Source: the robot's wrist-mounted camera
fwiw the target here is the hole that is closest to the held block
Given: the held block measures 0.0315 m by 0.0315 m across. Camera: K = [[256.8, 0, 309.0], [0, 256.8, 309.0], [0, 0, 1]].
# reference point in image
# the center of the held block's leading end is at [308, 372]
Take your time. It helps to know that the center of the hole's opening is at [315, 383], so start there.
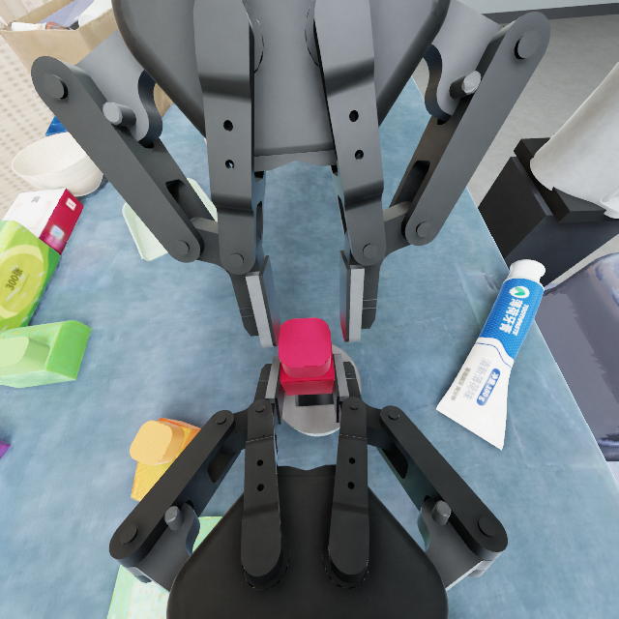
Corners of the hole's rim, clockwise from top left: [294, 364], [334, 361], [338, 404], [295, 406]
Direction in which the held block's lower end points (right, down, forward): [0.04, 0.50, 0.87]
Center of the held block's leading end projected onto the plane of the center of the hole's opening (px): [310, 382]
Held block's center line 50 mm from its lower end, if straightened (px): [304, 349]
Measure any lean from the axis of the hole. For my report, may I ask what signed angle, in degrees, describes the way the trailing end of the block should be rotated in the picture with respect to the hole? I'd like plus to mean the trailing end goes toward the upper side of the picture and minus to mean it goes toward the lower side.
-2°
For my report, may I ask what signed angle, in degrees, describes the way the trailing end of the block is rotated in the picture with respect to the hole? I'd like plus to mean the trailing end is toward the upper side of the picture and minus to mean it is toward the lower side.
+2°
